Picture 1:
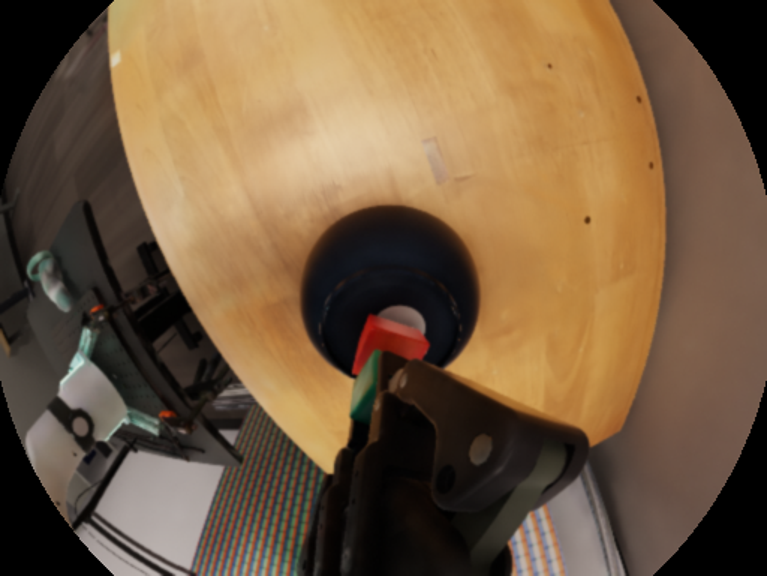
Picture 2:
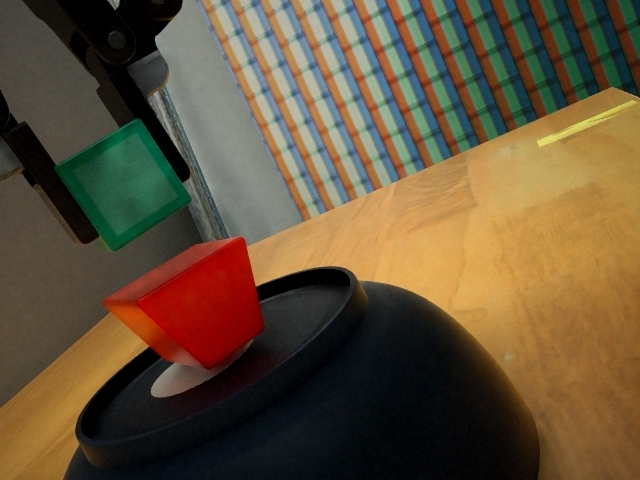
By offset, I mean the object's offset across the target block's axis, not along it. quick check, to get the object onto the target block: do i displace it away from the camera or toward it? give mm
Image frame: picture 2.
away from the camera, 3.8 mm
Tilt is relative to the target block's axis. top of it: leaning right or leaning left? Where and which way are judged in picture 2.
left
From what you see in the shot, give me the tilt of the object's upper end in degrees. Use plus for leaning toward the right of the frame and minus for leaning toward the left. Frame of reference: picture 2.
-5°
